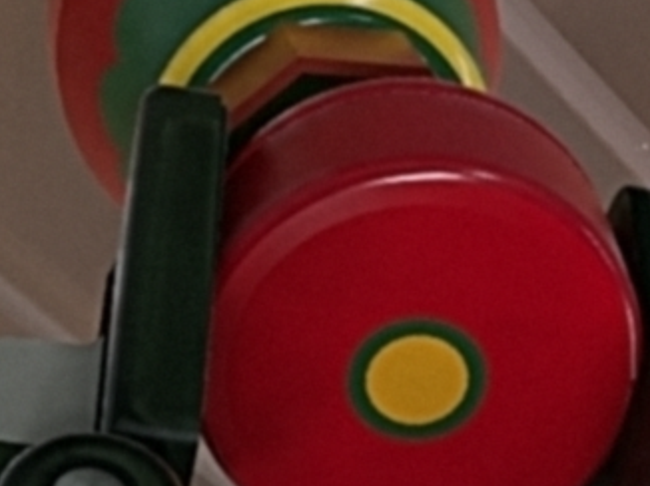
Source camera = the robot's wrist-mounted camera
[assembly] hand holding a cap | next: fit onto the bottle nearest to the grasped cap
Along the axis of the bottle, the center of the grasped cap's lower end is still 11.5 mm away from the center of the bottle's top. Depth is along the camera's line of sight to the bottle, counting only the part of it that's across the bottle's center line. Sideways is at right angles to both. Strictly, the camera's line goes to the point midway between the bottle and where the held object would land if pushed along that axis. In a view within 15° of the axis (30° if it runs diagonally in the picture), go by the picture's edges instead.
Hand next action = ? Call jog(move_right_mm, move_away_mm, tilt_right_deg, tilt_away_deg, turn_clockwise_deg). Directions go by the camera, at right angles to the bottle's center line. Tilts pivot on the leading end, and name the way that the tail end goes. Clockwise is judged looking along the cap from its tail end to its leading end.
jog(-2.4, -2.6, 7, -2, 0)
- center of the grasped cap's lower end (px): x=400, y=270
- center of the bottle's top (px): x=345, y=211
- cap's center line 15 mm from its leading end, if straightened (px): x=432, y=341
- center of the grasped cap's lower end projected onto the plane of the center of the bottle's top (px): x=379, y=225
